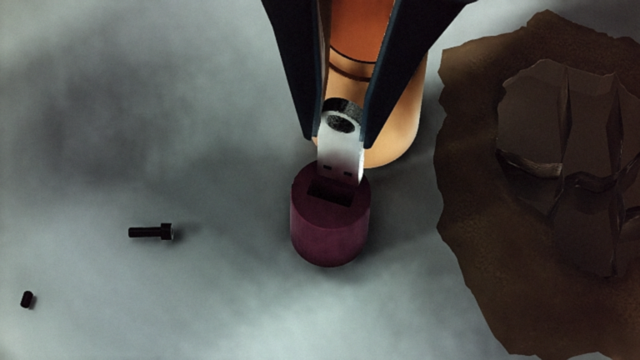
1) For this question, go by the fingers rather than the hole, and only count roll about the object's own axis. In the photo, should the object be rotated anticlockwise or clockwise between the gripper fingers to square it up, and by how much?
It should be rotated 9° anticlockwise between the fingers.
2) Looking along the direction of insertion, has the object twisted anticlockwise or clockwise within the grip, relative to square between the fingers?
clockwise
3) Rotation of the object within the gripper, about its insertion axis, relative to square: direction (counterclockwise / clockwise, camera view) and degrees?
clockwise, 9°
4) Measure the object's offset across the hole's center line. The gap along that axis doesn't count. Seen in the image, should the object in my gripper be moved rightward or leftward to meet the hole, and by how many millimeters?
Leftward, 2.1 mm
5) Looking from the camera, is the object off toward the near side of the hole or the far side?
Far side
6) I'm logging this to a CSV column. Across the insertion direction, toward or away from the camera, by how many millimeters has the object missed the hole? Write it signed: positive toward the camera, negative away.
-5.2
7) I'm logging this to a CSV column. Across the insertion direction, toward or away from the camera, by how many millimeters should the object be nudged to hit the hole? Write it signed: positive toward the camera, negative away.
5.2
